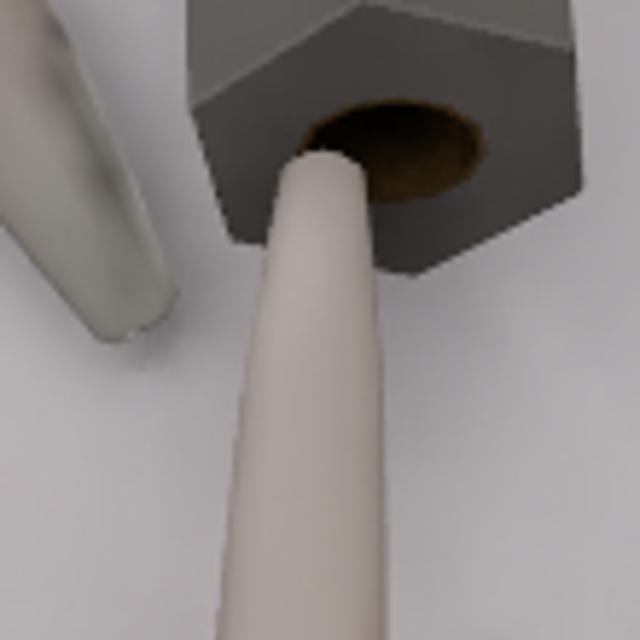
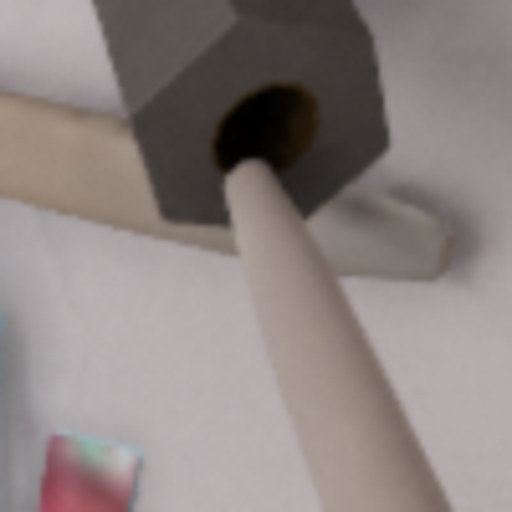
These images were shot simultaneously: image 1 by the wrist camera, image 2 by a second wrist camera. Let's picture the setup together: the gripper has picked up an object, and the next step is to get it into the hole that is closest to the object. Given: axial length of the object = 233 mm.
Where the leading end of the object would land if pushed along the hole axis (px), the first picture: (322, 152)
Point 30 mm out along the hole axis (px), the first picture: (407, 434)
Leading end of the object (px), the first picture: (323, 163)
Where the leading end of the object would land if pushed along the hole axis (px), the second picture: (242, 168)
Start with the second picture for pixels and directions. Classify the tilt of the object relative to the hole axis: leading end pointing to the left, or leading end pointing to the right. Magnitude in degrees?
0 deg
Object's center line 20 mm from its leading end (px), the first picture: (315, 357)
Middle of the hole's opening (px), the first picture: (391, 152)
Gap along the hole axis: 1.2 mm
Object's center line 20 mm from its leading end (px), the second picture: (288, 280)
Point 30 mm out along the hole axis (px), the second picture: (330, 281)
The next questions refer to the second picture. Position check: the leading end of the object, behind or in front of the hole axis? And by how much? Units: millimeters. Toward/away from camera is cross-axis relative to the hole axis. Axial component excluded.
4.1 mm behind
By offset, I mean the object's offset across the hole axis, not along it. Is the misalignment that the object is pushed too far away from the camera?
Yes
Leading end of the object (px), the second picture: (244, 173)
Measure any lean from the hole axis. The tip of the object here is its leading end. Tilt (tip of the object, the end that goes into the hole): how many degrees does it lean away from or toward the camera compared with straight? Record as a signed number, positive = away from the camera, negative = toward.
-6°
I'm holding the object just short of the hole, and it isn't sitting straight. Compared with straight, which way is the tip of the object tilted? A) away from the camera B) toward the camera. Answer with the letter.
B
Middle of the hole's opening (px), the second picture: (265, 133)
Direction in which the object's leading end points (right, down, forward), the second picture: [-0.34, -0.68, 0.65]
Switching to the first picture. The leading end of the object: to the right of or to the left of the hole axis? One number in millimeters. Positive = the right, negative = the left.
-6.2
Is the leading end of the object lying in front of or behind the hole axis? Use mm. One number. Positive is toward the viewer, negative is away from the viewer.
+0.7
